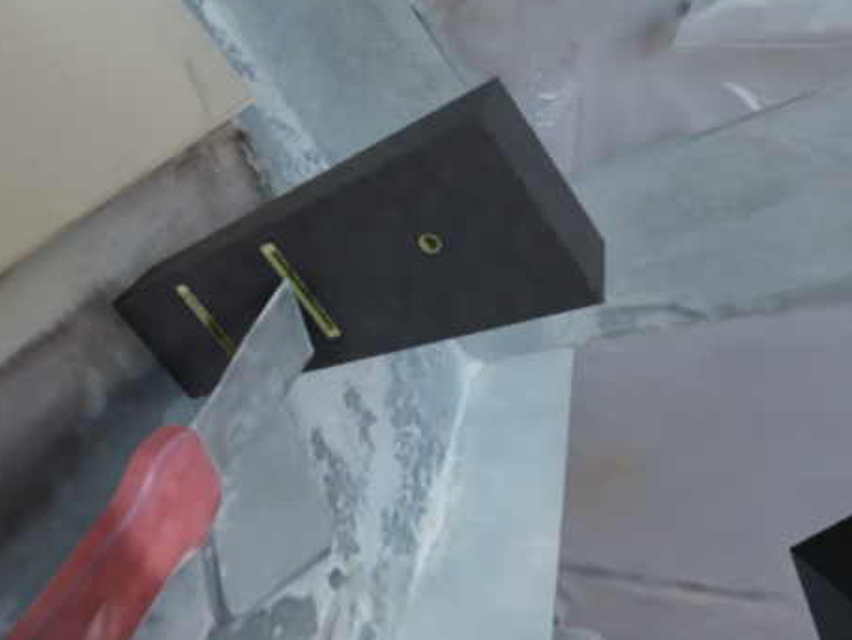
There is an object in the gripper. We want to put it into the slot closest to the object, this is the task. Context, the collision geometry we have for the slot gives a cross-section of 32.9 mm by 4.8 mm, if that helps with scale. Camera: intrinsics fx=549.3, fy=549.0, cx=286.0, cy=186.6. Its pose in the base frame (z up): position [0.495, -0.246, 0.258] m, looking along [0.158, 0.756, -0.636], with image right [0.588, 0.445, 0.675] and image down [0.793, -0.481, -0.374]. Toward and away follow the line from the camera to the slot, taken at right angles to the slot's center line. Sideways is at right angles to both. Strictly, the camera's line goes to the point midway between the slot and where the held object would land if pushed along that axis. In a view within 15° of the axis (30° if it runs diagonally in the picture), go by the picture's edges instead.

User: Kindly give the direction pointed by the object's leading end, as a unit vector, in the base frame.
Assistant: [0.01, 1.00, 0.01]

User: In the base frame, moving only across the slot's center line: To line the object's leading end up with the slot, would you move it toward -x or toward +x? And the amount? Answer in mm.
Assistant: 5 mm -x

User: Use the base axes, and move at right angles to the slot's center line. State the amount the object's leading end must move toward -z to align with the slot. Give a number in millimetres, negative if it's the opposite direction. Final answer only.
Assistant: -1

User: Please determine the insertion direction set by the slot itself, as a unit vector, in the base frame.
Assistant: [0.00, 1.00, 0.00]

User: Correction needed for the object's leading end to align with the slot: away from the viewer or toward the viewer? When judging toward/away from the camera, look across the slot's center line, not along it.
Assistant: Toward

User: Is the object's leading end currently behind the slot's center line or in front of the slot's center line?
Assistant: Behind

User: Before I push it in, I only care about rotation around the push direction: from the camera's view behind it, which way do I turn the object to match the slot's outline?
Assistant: Counterclockwise

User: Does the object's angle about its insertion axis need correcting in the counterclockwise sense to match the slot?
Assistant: Yes.
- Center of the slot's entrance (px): (301, 291)
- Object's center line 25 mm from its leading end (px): (262, 371)
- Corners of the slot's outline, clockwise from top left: (265, 254), (275, 250), (335, 328), (325, 331)
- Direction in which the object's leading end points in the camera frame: [0.46, -0.47, 0.75]

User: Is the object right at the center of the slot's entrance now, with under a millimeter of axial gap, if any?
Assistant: No
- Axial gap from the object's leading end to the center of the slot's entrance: 6 mm
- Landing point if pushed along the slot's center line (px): (307, 303)
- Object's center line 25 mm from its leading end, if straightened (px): (263, 372)
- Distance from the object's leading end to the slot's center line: 5 mm
